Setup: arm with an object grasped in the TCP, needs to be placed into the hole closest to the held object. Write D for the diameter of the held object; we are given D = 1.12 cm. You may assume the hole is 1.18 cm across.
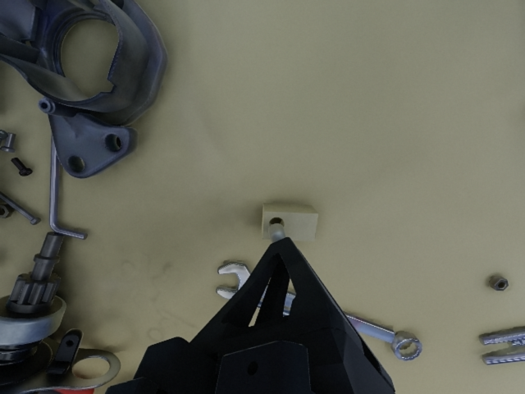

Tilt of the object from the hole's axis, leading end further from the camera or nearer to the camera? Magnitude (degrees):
Nearer, 20.3°

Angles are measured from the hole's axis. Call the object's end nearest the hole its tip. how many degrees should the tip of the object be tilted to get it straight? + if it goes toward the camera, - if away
-20.3°

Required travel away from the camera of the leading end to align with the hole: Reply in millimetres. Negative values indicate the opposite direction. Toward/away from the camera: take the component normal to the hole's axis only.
0

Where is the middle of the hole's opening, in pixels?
[276, 224]

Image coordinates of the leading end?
[276, 229]

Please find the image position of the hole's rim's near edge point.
[274, 217]

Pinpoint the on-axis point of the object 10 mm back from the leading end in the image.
[278, 239]

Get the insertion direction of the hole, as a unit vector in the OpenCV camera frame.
[-0.03, -0.25, 0.97]

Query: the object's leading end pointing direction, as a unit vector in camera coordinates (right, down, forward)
[-0.10, -0.56, 0.82]

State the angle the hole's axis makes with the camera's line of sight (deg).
21.6°

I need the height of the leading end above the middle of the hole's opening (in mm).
9 mm

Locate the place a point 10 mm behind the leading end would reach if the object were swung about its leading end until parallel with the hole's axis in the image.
[277, 234]

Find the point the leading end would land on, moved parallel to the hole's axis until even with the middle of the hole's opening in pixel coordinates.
[275, 224]
